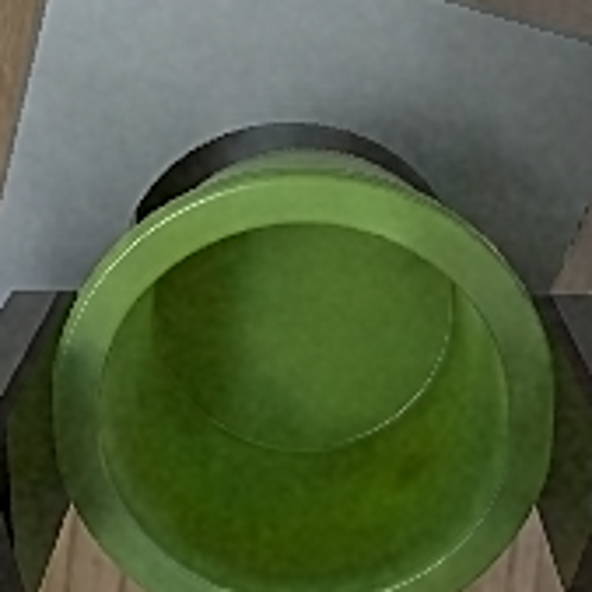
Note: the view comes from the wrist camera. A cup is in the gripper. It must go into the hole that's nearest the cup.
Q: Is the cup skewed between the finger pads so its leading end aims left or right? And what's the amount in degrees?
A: 0 degrees
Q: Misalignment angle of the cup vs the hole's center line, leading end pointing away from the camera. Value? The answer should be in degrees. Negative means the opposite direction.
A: +10
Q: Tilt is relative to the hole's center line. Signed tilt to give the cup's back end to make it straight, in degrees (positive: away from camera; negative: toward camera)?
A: +10°
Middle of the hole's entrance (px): (290, 280)
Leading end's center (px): (304, 303)
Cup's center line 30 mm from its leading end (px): (303, 401)
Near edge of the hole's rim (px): (285, 122)
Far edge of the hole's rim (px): (294, 421)
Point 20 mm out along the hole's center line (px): (291, 362)
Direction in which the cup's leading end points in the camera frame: [0.00, -0.28, 0.96]
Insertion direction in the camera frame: [-0.02, -0.44, 0.90]
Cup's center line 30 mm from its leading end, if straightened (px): (309, 444)
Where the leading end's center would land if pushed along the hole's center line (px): (304, 280)
